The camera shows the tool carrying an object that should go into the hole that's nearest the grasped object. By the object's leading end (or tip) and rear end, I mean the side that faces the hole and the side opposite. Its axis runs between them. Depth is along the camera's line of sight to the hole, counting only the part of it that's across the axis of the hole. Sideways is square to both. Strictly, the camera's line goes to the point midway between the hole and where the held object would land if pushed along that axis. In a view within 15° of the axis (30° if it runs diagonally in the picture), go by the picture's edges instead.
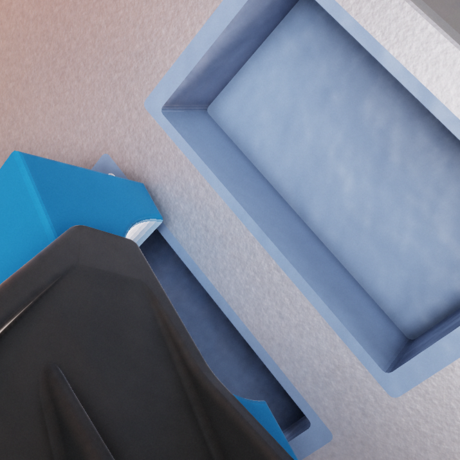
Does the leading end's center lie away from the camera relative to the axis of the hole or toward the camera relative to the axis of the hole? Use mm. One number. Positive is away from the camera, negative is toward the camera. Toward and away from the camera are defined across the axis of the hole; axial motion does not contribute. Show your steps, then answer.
Leading end at [159, 351], hole at [153, 336]
Gap along the axis ≈ 10.7 mm
Pushed straight in, it lands at [188, 334]
Its miss has a component of 31.4 px toward the camera
Scale that way ≈ 3.98 px/mm
Offset = 31.4 / 3.98 = 7.9 mm
=> -7.9
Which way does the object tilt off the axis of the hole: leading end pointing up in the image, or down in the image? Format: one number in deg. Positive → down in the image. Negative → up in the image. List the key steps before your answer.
Leading end at [159, 351]
10 mm back along its center line: [119, 351]
If it were straight, that would be at [127, 369]
The difference has a component of 19.2 px up in the image
At about 5.95 px/mm, that's 19.2 / 5.95 = 3.2 mm
Its rear end leans asin(3.2 / 10) = 19° that way, so its leading end points down in the image
=> 19
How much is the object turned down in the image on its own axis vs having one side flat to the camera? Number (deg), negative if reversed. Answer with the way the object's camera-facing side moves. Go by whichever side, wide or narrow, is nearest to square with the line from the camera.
-32
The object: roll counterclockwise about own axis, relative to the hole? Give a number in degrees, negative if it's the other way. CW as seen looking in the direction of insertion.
1
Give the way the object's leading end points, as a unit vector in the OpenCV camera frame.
[0.69, 0.14, 0.71]
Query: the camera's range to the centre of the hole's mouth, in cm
13.2 cm
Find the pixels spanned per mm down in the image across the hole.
5.0
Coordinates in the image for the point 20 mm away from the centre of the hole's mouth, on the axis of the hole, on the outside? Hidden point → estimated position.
[92, 369]
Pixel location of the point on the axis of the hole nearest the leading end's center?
[123, 353]
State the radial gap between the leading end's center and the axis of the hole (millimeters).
8.4 mm
